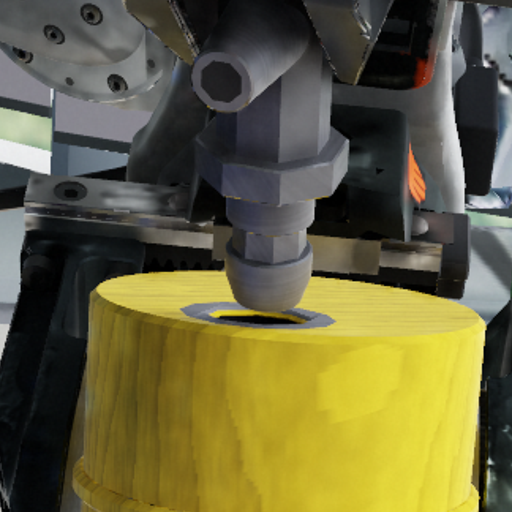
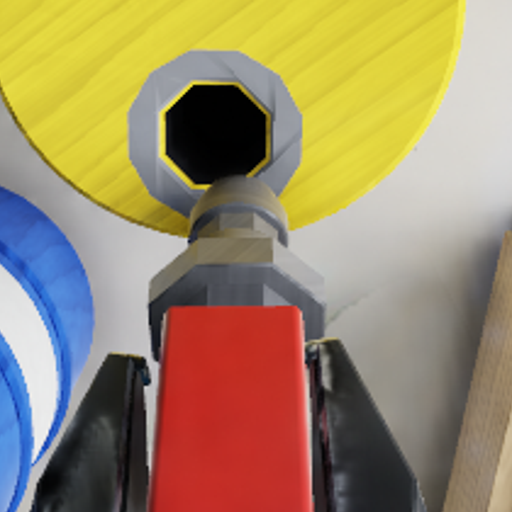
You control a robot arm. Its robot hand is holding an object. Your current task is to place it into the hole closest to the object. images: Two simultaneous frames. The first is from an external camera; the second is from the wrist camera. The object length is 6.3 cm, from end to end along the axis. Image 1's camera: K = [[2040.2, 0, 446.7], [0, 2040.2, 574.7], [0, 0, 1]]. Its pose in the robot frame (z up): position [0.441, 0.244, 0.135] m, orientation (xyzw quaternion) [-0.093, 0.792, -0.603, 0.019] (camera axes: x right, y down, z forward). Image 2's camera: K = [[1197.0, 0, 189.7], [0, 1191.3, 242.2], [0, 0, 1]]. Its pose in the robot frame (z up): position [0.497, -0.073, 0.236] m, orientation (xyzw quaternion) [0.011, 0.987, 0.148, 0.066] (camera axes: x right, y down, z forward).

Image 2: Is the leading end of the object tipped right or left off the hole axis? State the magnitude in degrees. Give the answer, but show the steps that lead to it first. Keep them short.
Leading end at (238,205)
30 mm back along its center line: (236,371)
If it were straight, that would be at (212,284)
The difference has a component of 23.2 px right
At about 9.74 px/mm, that's 23.2 / 9.74 = 2.4 mm
Its rear end leans asin(2.4 / 30) = 5° that way, so its leading end points left
Final answer: left, 5°
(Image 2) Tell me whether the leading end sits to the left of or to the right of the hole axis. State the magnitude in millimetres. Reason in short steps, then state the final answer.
Leading end at (238,205), hole at (214,137)
Gap along the axis ≈ 4.0 mm
Pushed straight in, it lands at (241,197)
Its miss has a component of 27.7 px right
Scale that way ≈ 7.87 px/mm
Offset = 27.7 / 7.87 = 3.5 mm
Final answer: right, 3.5 mm
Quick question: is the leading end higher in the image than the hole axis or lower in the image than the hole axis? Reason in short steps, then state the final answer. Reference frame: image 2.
Leading end at (238,205), hole at (214,137)
Gap along the axis ≈ 4.0 mm
Pushed straight in, it lands at (241,197)
Its miss has a component of 59.3 px toward the bottom of the picture
Scale that way ≈ 7.66 px/mm
Offset = 59.3 / 7.66 = 7.7 mm
Final answer: lower
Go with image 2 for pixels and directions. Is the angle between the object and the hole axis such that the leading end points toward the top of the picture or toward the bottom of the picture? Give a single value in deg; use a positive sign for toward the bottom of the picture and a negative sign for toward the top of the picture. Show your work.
Leading end at (238,205)
30 mm back along its center line: (236,371)
If it were straight, that would be at (212,284)
The difference has a component of 92.9 px toward the bottom of the picture
At about 9.09 px/mm, that's 92.9 / 9.09 = 10.2 mm
Its rear end leans asin(10.2 / 30) = 20° that way, so its leading end points toward the top of the picture
Final answer: -20
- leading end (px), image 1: (267,297)
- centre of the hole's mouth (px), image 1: (258,315)
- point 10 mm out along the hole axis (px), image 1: (262,246)
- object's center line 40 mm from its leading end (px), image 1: (276,22)
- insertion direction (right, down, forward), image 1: [-0.08, 0.96, 0.27]
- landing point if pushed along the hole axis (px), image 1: (265,325)
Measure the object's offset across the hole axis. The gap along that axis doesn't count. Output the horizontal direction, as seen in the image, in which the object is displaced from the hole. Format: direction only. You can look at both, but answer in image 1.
right
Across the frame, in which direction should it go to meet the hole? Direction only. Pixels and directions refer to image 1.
left
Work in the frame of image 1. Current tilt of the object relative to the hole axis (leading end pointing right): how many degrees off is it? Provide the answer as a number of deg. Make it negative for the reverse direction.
1
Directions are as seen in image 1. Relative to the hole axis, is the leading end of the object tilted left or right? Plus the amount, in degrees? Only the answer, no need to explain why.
right, 1°
